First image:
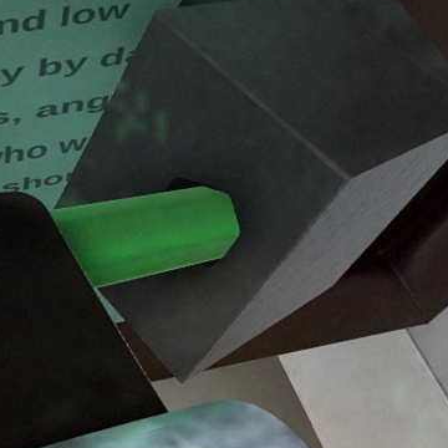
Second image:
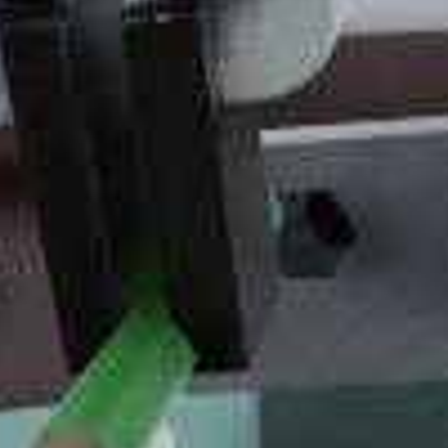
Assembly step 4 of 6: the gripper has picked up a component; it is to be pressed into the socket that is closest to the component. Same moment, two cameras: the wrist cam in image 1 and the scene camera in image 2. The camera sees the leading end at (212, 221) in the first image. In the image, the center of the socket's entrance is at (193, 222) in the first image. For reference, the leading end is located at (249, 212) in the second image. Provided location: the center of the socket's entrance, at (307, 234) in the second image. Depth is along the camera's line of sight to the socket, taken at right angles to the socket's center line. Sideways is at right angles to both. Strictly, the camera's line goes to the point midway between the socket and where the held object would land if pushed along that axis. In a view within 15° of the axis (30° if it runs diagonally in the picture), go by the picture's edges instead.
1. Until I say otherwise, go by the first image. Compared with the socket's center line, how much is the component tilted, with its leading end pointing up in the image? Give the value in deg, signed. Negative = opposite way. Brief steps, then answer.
Leading end at (212, 221)
10 mm back along its center line: (151, 233)
If it were straight, that would be at (161, 244)
The difference has a component of 13.3 px up in the image
At about 8.96 px/mm, that's 13.3 / 8.96 = 1.5 mm
Its tail end leans asin(1.5 / 10) = 9° that way, so its leading end points down in the image
So: -9

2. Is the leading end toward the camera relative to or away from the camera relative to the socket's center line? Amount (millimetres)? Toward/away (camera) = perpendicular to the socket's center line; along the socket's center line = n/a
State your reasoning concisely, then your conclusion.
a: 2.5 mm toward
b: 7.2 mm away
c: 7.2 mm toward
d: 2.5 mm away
The first image: leading end at (212, 221), socket at (193, 222)
The second image: leading end at (249, 212), socket at (307, 234)
Let g be the gap along the axis, d the offset away from the first image's camera, and s the offset downward in the first image
s ≈ 0.9 mm
In the first image it looks -2.1 mm out along the axis: 0.63 g + 0.78 d - 0.01 s = -2.1
In the second image it looks -6.5 mm across the axis (down is positive): 0.83 d - 0.56 s = -6.5
Solving: g = 5.6 mm, d = -7.2 mm
So: c

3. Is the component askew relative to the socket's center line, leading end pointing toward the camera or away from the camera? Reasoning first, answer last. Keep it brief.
If it were straight, the component would be seen about 38° from end-on
It's seen about 43° from end-on
Its tail end leans 43 - 38 = 5° away from the camera, so its leading end points toward the camera
So: toward
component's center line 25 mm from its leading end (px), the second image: (208, 273)
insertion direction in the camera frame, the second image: [0.16, -0.23, 0.96]
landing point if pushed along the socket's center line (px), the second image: (258, 207)
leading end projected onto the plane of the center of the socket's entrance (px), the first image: (237, 210)
